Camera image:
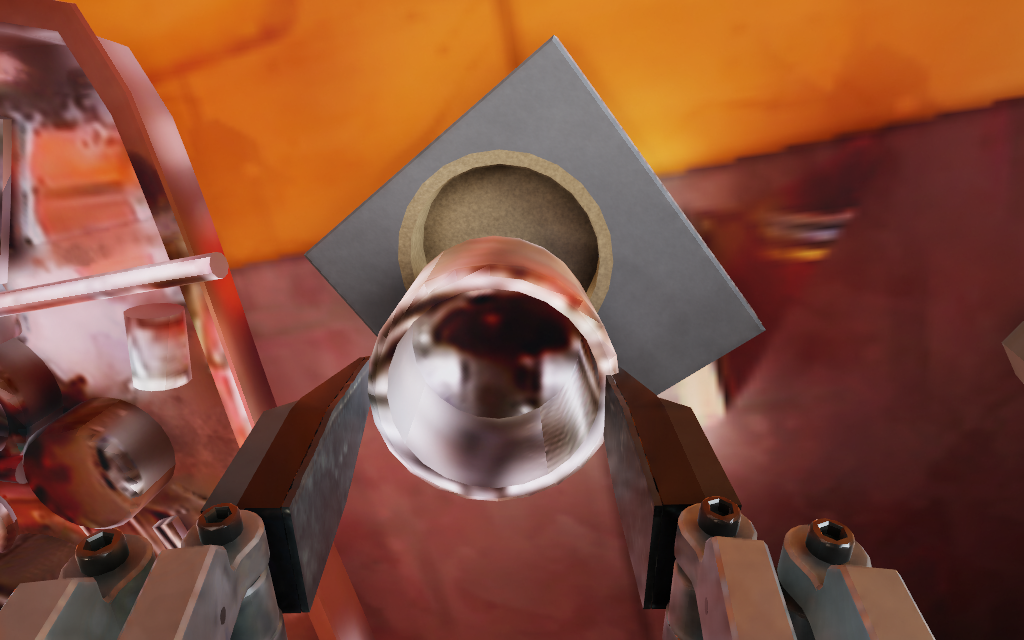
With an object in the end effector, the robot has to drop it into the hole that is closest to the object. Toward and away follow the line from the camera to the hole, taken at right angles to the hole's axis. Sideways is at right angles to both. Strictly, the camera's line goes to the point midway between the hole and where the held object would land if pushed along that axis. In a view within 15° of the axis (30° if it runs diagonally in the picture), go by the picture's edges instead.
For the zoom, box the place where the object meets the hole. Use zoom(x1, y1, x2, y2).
zoom(230, 90, 780, 640)
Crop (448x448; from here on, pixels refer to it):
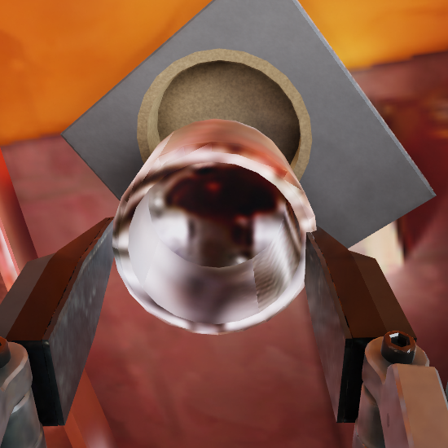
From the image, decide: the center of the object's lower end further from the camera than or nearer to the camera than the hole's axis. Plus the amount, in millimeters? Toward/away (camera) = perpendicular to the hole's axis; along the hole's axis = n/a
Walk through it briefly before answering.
Leading end at [217, 196], hole at [222, 139]
Gap along the axis ≈ 12.3 mm
Pushed straight in, it lands at [222, 183]
Its miss has a component of 40.3 px further from the camera
Scale that way ≈ 2.63 px/mm
Offset = 40.3 / 2.63 = 15.3 mm
=> Further, 15.3 mm
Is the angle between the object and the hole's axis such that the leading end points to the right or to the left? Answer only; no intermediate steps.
Left
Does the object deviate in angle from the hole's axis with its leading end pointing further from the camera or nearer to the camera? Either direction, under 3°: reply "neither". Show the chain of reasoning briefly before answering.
Leading end at [217, 196]
30 mm back along its center line: [216, 225]
If it were straight, that would be at [201, 236]
The difference has a component of 15.2 px nearer to the camera
At about 3.1 px/mm, that's 15.2 / 3.1 = 4.9 mm
Its rear end leans asin(4.9 / 30) = 9° that way, so its leading end points further from the camera
=> Further
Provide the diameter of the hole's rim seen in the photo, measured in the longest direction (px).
156 px
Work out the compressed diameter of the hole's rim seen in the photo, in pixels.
147 px
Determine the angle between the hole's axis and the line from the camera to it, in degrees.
18°
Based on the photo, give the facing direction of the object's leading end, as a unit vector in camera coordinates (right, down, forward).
[-0.02, -0.26, 0.97]
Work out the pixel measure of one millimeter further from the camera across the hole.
2.7
